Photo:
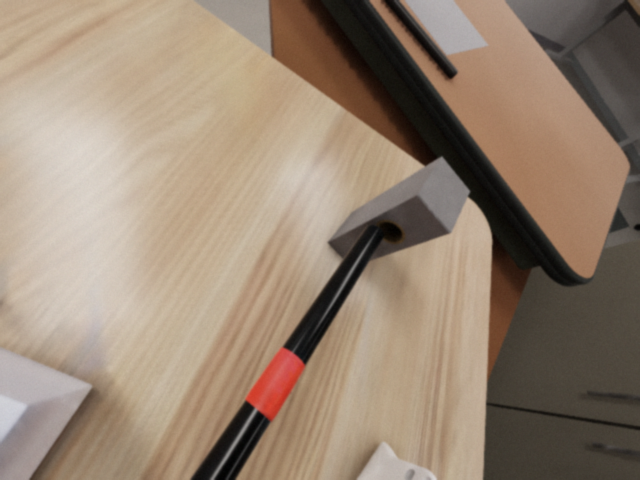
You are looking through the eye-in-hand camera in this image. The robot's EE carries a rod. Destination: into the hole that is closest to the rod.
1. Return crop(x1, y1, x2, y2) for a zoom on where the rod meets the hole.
crop(320, 180, 420, 280)
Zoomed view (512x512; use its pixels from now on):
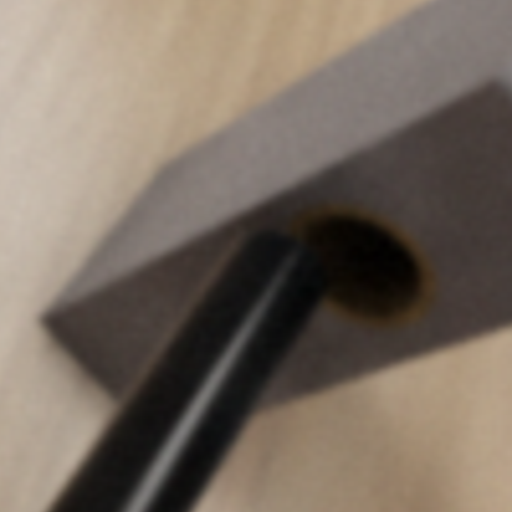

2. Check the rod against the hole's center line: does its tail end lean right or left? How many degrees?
Right, 1°

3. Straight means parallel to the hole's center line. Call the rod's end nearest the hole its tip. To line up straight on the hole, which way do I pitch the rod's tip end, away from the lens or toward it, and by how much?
Toward the lens, 3°

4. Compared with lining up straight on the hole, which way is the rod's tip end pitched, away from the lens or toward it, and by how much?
Away from the lens, 3°
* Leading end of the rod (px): (281, 265)
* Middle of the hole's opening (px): (358, 267)
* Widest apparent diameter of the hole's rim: 134 px
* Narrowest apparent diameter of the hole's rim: 89 px
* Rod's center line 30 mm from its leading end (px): (155, 457)
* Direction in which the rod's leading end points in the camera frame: [0.52, -0.63, 0.58]
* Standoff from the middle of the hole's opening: 6 mm
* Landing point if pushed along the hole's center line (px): (303, 234)
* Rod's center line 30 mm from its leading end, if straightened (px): (146, 461)
